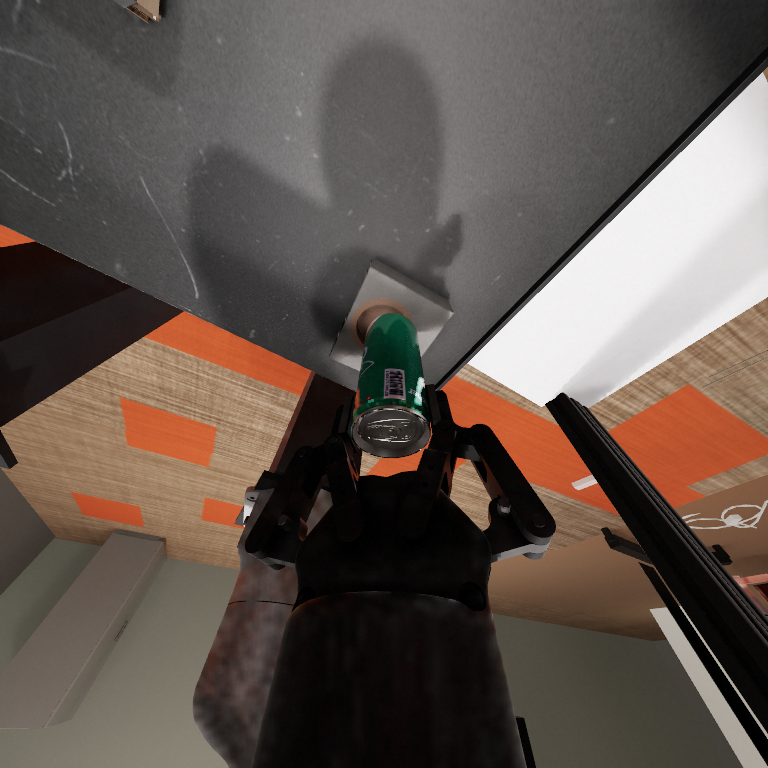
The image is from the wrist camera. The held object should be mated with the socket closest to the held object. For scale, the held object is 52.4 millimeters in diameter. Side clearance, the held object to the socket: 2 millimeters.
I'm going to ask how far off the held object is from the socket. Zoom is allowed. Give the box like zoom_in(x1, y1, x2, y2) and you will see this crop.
zoom_in(330, 310, 530, 510)
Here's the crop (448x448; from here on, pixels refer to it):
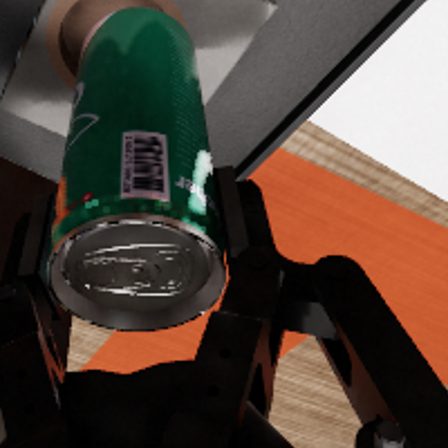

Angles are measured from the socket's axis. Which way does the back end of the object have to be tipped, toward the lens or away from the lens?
Toward the lens

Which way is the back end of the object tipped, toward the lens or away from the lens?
Away from the lens

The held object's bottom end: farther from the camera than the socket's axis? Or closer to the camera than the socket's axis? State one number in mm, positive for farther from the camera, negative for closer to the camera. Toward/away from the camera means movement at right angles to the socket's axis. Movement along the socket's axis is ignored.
-4

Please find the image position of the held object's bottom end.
[138, 52]

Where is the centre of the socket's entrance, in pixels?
[116, 44]

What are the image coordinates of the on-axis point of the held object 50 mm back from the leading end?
[137, 115]

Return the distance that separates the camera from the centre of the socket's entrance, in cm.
28.3 cm

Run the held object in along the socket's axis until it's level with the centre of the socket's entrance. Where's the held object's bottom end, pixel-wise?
[138, 38]

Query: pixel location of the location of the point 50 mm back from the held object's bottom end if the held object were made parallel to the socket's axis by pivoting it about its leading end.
[137, 112]
